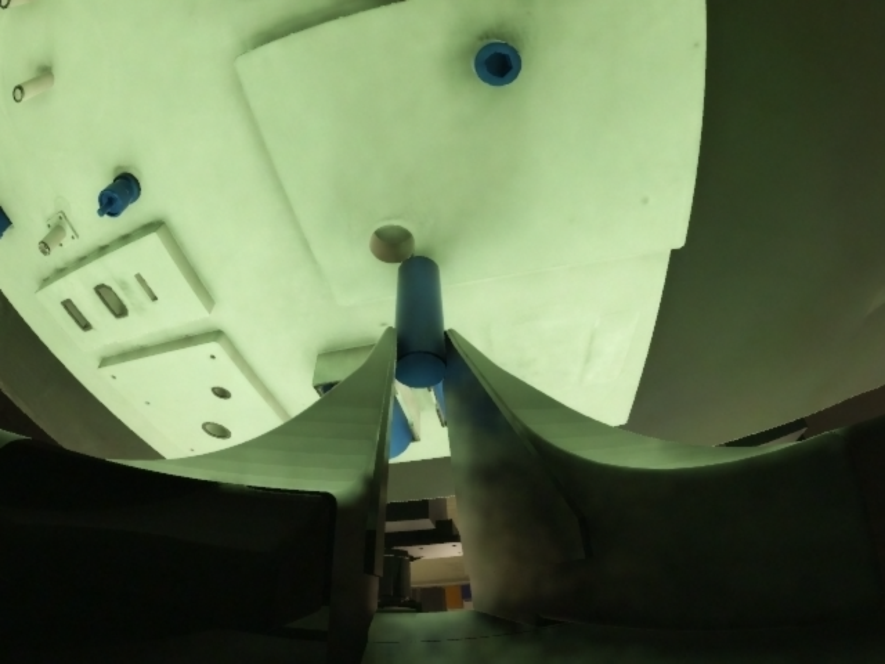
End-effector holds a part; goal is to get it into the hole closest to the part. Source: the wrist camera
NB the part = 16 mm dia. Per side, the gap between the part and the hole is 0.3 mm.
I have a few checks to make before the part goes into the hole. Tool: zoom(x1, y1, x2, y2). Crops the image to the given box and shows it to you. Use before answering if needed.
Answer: zoom(310, 190, 560, 440)
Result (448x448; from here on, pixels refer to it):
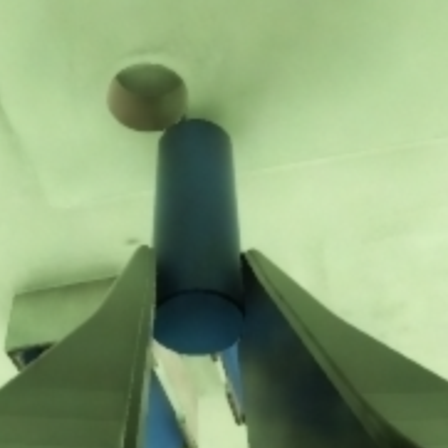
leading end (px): (195, 149)
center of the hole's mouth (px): (147, 98)
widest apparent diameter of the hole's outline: 82 px
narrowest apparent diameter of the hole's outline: 68 px
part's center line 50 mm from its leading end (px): (197, 325)
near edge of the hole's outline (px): (147, 63)
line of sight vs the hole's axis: 33°
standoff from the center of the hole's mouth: 2.7 mm
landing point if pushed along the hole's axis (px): (195, 142)
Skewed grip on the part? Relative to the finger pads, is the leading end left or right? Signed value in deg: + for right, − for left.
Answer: 1
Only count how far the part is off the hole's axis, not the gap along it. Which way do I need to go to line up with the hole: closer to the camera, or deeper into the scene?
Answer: Closer to the camera.
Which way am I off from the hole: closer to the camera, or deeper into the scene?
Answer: Deeper into the scene.
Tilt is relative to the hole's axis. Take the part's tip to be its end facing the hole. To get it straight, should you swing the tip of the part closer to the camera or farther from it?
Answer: closer
